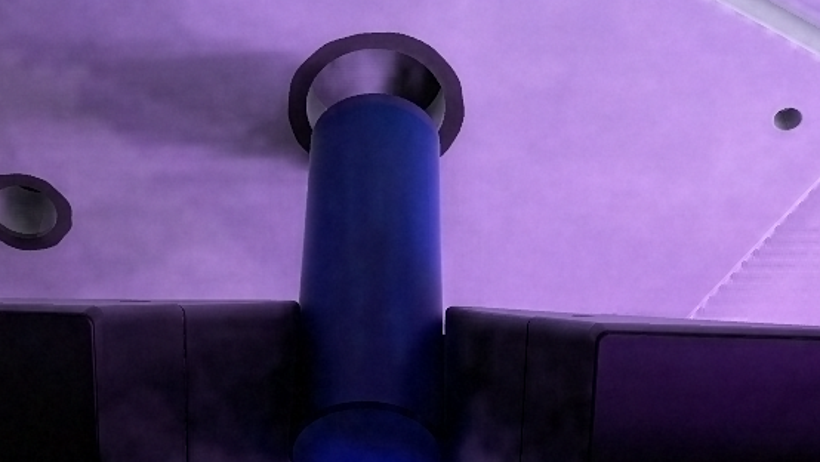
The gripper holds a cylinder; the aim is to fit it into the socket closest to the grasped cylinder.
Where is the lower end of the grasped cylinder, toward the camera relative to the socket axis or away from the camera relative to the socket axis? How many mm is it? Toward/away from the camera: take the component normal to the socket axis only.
Away, 2.8 mm
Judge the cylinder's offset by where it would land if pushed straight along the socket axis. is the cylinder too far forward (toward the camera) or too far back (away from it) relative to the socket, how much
too far back, 2.8 mm
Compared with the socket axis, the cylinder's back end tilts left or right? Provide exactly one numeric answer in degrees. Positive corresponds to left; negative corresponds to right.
0
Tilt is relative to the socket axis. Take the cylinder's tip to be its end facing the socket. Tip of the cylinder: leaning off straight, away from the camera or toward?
Toward
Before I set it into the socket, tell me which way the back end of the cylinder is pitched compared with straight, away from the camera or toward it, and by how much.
Away from the camera by 4°
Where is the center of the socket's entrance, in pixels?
(375, 107)
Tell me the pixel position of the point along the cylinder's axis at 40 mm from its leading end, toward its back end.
(369, 387)
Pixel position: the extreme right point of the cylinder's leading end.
(439, 142)
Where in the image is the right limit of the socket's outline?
(445, 109)
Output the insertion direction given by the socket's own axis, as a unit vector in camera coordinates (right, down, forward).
[0.02, -0.64, 0.76]
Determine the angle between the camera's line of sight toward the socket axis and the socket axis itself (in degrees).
35°
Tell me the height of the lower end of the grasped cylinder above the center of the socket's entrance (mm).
3.2 mm
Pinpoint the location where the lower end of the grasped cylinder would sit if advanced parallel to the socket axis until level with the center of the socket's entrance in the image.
(375, 126)
